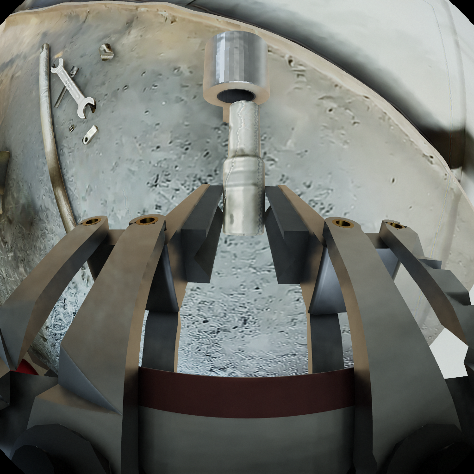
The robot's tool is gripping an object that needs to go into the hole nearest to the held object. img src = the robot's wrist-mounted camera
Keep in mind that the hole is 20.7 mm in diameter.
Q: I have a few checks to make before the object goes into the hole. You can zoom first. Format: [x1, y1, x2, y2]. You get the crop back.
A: [140, 50, 330, 240]
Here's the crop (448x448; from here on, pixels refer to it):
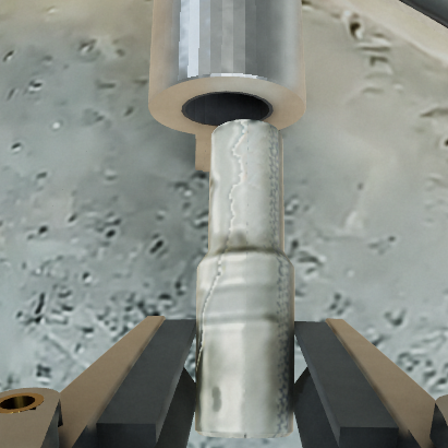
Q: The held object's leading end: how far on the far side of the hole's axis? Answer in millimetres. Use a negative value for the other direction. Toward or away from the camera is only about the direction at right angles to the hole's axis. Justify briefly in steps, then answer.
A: Leading end at (246, 135), hole at (227, 110)
Gap along the axis ≈ 6.0 mm
Pushed straight in, it lands at (246, 114)
Its miss has a component of 4.5 px further from the camera
Scale that way ≈ 1.53 px/mm
Offset = 4.5 / 1.53 = 2.9 mm
Final answer: 2.9
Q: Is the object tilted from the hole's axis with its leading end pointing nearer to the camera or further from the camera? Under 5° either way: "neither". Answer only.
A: further
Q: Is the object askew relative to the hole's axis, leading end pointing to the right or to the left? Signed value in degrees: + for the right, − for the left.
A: 0
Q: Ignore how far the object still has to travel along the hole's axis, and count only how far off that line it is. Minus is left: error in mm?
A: 4.8 mm
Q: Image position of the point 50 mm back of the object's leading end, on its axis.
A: (245, 326)
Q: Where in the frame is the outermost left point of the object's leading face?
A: (210, 135)
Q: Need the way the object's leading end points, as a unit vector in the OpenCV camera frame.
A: [0.01, -1.00, -0.09]
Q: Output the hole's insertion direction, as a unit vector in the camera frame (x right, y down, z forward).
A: [0.00, -0.98, -0.21]
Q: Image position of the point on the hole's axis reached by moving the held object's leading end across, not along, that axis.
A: (227, 131)
